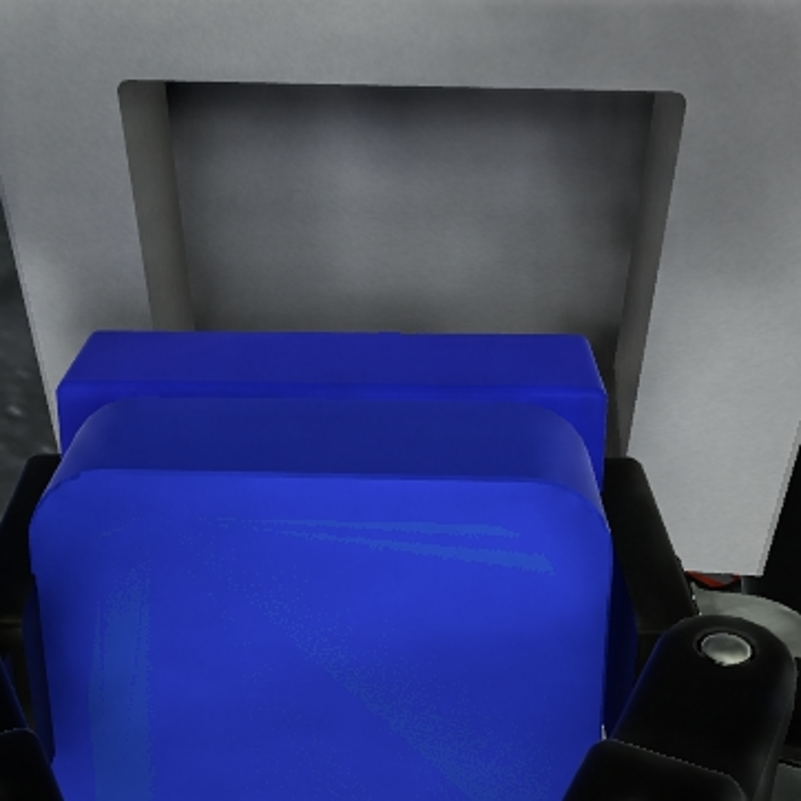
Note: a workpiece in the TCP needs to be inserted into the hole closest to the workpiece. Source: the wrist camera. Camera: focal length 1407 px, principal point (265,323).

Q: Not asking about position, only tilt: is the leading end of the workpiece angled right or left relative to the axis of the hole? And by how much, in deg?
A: 0°
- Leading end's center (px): (336,555)
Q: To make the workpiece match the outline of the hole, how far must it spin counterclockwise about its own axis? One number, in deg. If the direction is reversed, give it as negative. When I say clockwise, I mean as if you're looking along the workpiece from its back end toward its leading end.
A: -1
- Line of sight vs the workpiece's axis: 29°
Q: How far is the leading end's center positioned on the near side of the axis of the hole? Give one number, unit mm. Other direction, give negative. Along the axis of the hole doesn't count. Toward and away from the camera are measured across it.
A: -28.9
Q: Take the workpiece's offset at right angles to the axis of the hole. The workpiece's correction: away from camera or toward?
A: Toward the camera.
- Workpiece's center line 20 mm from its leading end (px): (327,636)
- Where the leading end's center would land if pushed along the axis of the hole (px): (349,447)
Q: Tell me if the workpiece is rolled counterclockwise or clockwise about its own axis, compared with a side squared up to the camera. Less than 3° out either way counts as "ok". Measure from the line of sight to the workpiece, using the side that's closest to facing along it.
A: Counterclockwise
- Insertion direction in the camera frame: [0.13, -0.67, 0.73]
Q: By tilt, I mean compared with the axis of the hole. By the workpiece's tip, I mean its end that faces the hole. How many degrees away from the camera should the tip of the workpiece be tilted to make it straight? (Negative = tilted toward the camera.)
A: -23°
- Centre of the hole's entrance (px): (393,300)
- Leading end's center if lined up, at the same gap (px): (383,407)
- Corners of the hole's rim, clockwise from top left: (115,79), (688,91), (622,482), (171,456)
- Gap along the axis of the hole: 19.4 mm
